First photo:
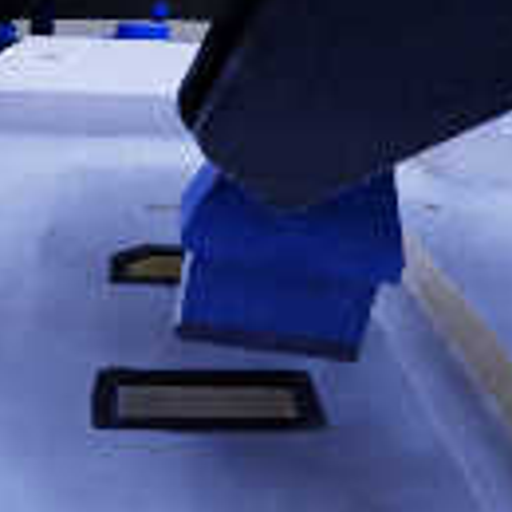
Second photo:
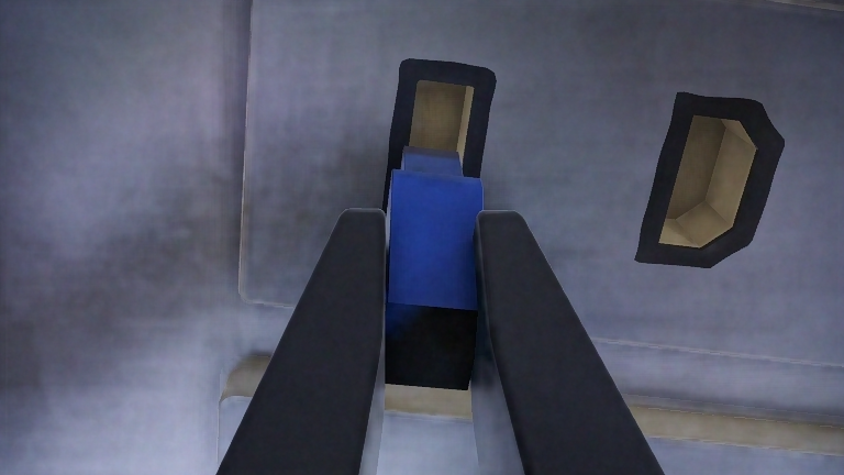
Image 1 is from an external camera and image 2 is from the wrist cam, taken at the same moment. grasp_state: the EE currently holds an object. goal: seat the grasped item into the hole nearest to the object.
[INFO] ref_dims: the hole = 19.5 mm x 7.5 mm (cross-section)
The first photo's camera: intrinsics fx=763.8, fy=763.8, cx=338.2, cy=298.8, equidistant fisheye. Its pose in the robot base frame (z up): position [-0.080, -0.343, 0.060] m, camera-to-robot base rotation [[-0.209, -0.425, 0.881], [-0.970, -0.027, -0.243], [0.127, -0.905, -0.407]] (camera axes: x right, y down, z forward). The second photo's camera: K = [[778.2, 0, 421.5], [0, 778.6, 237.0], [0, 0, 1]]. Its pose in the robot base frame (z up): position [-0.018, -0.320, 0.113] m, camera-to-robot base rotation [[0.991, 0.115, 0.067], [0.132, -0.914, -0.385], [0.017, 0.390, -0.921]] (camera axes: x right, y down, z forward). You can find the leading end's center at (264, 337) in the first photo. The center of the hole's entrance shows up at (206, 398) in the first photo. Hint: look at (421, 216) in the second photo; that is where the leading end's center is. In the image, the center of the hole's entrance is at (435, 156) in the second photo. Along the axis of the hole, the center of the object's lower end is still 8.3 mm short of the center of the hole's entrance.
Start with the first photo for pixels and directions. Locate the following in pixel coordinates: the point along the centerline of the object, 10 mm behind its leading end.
(286, 245)
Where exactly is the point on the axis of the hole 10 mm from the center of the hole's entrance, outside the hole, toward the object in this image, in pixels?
(211, 314)
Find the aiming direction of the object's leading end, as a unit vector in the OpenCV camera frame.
[-0.25, 0.91, 0.34]
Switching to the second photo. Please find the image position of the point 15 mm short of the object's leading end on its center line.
(425, 284)
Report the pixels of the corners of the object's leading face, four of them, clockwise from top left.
(403, 145), (459, 151), (437, 280), (386, 276)
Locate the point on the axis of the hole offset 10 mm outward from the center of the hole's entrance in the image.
(438, 180)
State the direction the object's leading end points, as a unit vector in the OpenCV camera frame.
[-0.03, -0.51, 0.86]
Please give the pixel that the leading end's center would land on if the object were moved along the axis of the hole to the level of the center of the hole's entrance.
(420, 193)
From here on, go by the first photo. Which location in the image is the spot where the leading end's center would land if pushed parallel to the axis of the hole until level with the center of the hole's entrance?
(258, 405)
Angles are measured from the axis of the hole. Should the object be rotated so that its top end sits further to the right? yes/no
no
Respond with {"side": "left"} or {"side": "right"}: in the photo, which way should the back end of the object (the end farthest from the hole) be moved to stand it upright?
{"side": "left"}
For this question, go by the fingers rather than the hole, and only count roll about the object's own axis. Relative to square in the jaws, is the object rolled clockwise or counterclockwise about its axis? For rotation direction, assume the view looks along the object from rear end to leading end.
clockwise
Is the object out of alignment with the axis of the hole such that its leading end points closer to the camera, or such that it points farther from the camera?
closer
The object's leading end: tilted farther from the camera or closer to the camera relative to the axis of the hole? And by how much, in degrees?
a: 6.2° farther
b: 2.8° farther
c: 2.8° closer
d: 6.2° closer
c
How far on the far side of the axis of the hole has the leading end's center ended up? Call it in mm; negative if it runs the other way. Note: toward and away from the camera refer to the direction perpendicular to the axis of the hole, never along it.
-1
